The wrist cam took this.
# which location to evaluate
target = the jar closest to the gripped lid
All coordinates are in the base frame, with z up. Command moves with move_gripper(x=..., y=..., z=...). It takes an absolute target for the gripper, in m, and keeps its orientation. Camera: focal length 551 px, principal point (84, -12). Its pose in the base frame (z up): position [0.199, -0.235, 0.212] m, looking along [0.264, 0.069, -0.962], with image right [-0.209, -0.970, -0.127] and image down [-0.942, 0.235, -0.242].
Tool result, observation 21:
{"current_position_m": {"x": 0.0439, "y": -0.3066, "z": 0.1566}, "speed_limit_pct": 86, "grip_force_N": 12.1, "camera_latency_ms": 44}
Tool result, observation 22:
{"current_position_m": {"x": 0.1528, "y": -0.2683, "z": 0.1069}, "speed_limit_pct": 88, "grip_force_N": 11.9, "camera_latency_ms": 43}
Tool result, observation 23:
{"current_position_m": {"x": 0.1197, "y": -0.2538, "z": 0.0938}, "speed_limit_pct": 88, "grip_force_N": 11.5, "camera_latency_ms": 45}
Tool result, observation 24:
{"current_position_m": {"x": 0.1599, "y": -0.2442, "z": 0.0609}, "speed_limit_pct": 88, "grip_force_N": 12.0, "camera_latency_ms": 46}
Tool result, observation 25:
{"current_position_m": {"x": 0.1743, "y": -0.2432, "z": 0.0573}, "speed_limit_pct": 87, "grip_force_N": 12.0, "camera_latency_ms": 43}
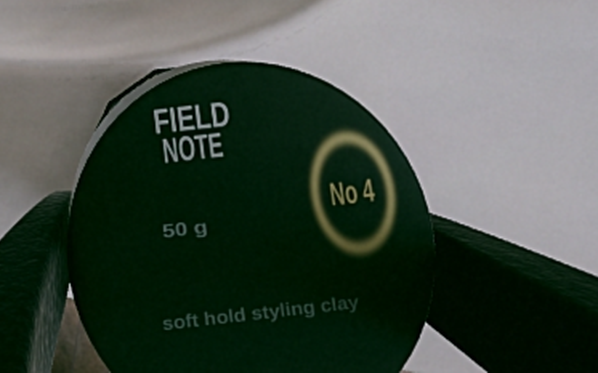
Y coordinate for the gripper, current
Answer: -0.2432
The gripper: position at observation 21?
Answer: {"x": 0.0439, "y": -0.3066, "z": 0.1566}
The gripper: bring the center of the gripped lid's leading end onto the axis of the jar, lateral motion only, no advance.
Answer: move_gripper(x=0.1814, y=-0.2398, z=0.0573)
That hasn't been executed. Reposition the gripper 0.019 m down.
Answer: move_gripper(x=0.1743, y=-0.2432, z=0.0383)
